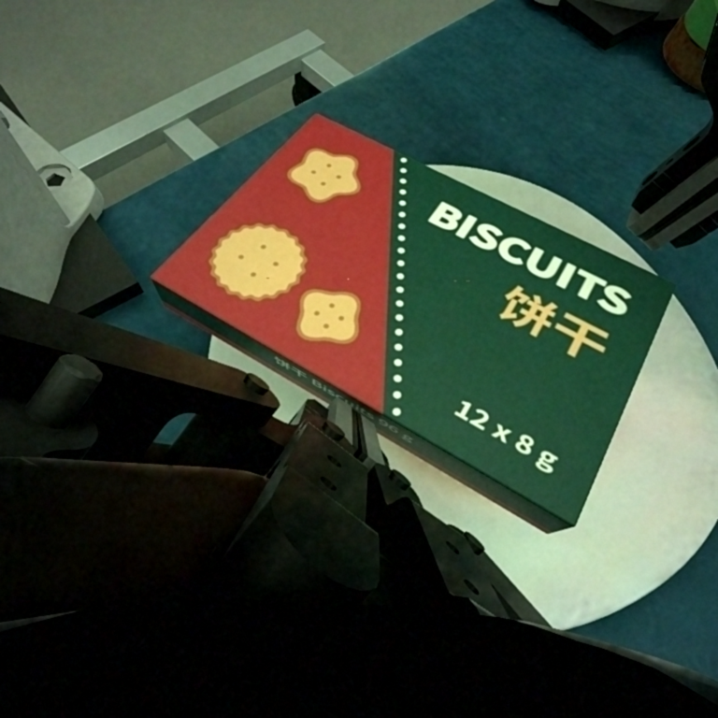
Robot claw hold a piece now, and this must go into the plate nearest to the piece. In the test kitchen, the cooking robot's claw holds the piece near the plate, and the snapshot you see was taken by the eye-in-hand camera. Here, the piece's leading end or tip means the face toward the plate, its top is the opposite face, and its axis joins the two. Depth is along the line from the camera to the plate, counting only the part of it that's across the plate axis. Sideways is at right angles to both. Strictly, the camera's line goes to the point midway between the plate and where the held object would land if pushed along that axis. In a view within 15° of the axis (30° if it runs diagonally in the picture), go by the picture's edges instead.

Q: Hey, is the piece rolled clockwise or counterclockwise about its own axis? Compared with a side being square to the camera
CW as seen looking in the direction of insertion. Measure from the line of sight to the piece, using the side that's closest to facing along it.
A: clockwise
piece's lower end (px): [417, 308]
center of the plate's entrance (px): [475, 359]
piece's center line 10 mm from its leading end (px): [423, 292]
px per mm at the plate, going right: 2.4
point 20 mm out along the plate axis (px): [491, 337]
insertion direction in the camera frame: [-0.09, 0.42, 0.90]
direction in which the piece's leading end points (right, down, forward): [-0.09, 0.43, 0.90]
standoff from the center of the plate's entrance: 35.4 mm
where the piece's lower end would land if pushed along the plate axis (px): [400, 352]
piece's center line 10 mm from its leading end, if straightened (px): [423, 292]
